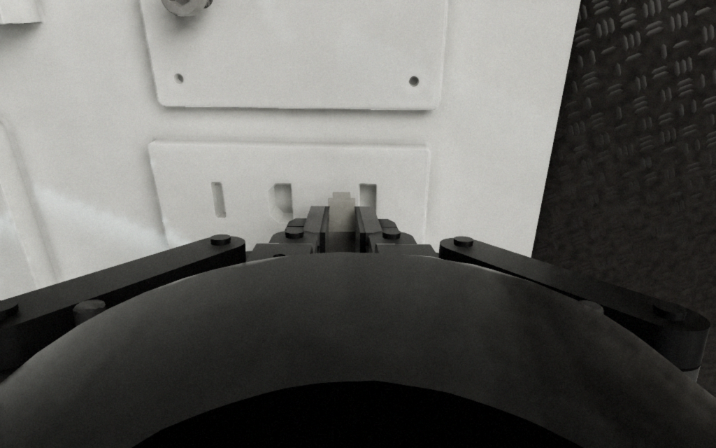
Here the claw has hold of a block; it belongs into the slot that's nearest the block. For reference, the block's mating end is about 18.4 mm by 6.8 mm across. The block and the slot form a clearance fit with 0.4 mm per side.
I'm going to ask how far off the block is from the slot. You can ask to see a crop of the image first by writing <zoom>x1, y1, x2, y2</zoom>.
<zoom>290, 120, 430, 260</zoom>
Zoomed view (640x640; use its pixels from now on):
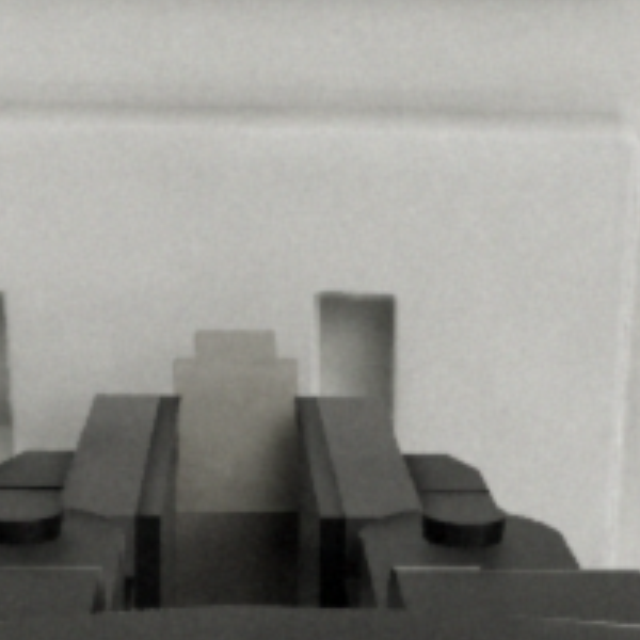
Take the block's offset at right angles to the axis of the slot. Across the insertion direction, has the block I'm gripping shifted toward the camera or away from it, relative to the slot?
It has shifted toward the camera.
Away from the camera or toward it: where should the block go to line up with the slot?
Away from it
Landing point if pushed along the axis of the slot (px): (250, 360)
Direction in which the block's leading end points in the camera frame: [-0.04, -0.43, 0.90]
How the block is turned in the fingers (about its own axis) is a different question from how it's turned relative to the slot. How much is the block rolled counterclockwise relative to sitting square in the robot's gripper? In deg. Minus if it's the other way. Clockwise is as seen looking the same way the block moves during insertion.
1
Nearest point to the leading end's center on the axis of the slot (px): (345, 464)
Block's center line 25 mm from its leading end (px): (237, 566)
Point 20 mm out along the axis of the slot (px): (343, 486)
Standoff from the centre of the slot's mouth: 15.6 mm
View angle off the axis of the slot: 24°
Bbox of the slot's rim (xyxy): [312, 292, 395, 487]
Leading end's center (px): (235, 430)
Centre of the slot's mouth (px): (353, 392)
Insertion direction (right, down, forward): [0.06, -0.43, 0.90]
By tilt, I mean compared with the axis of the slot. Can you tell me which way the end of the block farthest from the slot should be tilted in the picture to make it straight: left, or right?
Left
